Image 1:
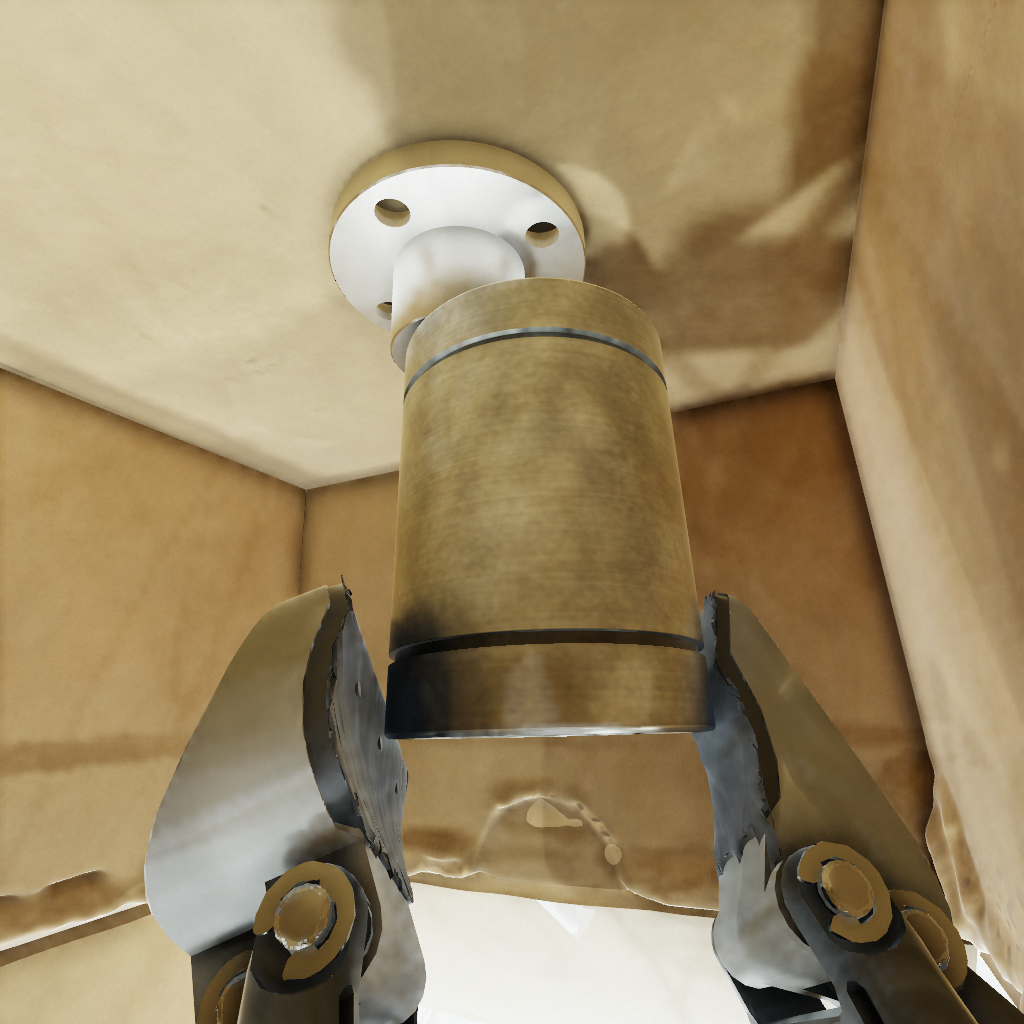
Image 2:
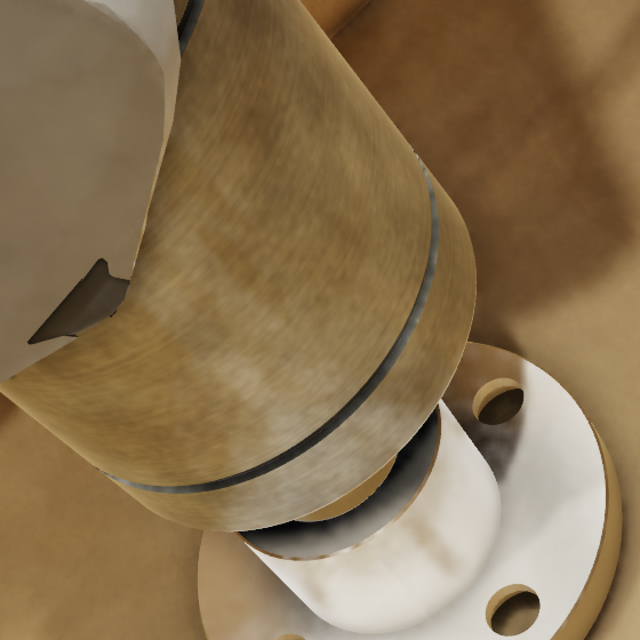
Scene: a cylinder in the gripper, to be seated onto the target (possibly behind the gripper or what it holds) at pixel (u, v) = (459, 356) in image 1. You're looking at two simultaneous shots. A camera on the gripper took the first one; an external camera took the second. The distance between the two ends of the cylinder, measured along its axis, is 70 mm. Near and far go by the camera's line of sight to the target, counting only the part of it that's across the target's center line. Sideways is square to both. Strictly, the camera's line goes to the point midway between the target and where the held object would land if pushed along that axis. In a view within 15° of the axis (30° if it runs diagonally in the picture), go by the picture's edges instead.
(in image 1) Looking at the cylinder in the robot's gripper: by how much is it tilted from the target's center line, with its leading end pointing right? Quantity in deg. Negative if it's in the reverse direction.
0

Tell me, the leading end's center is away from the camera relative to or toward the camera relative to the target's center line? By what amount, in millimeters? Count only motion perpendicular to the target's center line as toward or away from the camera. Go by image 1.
0.9 mm toward

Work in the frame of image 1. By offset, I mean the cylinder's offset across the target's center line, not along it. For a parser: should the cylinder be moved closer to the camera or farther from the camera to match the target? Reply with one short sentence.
It should be moved farther from the camera.

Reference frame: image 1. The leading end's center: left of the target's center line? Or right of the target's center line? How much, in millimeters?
15.0 mm right

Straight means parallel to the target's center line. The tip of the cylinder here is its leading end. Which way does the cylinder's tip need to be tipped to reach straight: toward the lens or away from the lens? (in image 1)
Toward the lens, by 4°.

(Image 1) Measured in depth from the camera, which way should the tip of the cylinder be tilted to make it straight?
Toward the camera
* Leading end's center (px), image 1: [532, 369]
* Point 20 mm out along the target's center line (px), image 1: [459, 444]
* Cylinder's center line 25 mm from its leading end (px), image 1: [537, 479]
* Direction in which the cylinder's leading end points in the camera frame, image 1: [-0.02, -0.93, 0.37]
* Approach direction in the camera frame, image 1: [-0.03, -0.95, 0.31]
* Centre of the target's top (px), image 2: [326, 449]
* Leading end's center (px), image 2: [280, 337]
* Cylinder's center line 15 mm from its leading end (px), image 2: [215, 271]
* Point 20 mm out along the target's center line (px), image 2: [249, 358]
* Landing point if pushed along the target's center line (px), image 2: [294, 355]
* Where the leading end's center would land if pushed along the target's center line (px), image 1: [531, 352]

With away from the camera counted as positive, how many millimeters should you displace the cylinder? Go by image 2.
-14.5 mm

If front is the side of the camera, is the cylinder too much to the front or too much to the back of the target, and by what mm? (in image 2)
Too much to the back, 14.5 mm.
